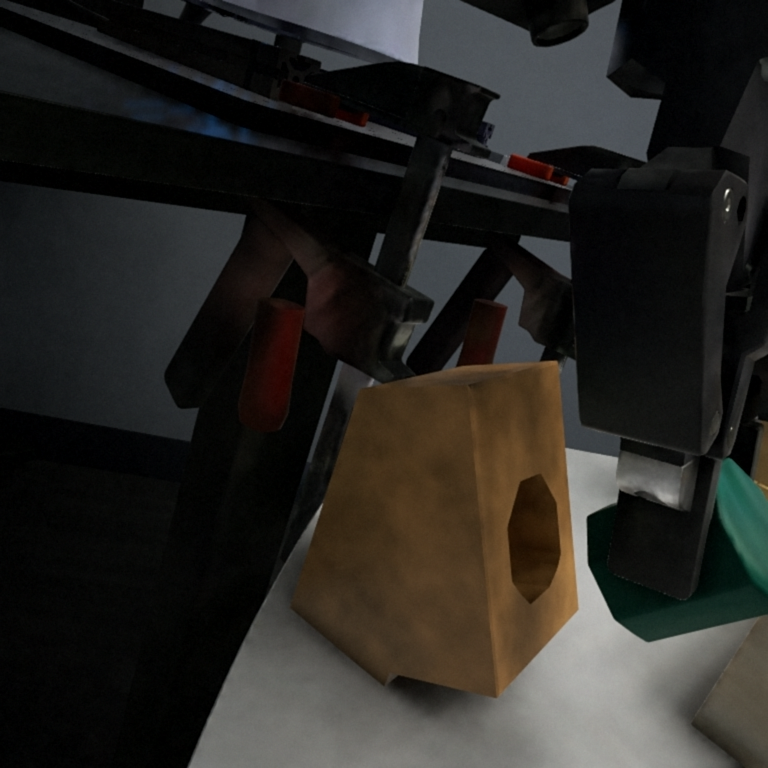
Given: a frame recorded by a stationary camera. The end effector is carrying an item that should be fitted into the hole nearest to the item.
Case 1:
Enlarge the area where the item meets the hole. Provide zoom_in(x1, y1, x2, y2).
zoom_in(388, 350, 768, 730)
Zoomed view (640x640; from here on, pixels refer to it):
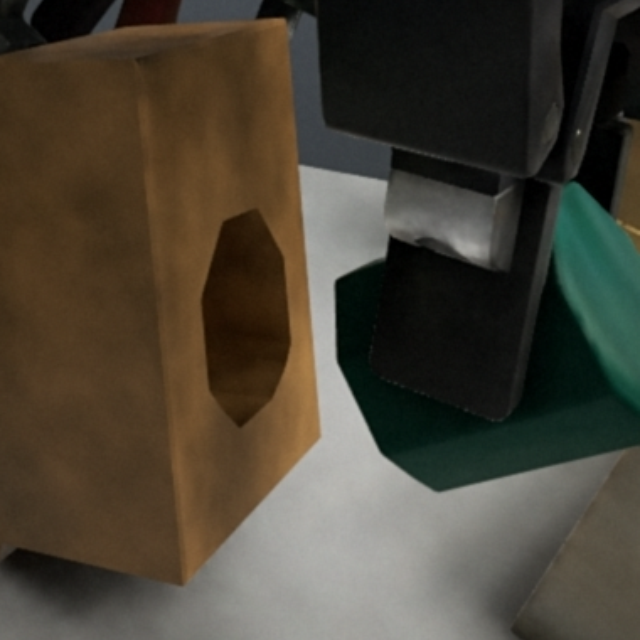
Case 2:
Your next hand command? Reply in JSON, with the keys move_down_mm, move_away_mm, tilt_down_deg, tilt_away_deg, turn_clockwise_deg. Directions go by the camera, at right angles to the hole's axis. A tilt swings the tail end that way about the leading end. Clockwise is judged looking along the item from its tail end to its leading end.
{"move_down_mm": -7.6, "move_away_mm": 0.5, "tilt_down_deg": 21, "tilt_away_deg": 13, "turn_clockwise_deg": 0}
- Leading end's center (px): [399, 372]
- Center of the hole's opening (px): [250, 314]
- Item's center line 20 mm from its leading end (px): [503, 340]
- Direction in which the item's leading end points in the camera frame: [-0.66, 0.43, 0.62]
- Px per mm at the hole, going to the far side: 2.1
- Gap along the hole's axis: 29 mm
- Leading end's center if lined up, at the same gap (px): [401, 328]
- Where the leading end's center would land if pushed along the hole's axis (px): [246, 354]
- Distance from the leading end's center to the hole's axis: 8 mm
